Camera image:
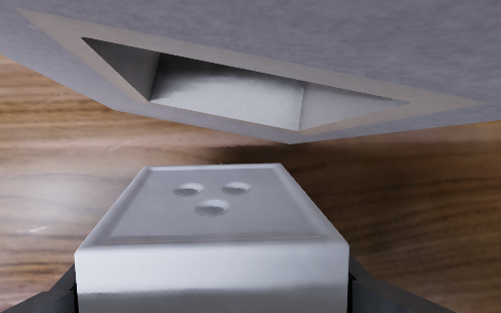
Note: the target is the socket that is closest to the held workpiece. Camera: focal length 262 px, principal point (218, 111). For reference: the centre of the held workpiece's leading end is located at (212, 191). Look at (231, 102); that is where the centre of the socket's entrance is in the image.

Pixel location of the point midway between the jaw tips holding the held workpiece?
(214, 273)
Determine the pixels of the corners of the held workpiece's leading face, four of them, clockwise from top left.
(143, 165), (281, 162), (351, 244), (71, 252)
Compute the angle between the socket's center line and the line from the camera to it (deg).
78
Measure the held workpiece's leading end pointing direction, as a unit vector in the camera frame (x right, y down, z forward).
[-0.02, -0.99, -0.11]
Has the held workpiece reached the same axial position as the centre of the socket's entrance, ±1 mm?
No
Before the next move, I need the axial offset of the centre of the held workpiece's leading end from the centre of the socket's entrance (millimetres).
25
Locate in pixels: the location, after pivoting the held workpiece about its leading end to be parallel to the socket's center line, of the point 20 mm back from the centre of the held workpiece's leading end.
(198, 267)
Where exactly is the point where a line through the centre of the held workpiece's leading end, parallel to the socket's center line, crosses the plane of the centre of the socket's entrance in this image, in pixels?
(228, 107)
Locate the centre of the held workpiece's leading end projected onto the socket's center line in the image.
(213, 196)
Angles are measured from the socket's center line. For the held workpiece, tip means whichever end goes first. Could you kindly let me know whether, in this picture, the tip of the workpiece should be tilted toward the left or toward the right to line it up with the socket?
The tip should be tilted toward the right.
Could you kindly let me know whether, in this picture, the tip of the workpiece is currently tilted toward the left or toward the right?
The tip is tilted toward the left.
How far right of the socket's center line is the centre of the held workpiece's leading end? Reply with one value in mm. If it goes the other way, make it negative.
0
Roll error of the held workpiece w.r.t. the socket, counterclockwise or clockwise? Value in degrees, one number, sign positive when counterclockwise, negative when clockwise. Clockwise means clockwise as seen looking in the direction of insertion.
0
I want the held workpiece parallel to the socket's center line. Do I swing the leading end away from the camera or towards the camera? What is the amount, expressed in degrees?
17° away
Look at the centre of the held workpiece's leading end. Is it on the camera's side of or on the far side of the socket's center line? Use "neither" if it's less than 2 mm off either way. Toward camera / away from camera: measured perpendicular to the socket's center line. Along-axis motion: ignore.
Far side
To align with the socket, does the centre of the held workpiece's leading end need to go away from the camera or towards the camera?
Towards
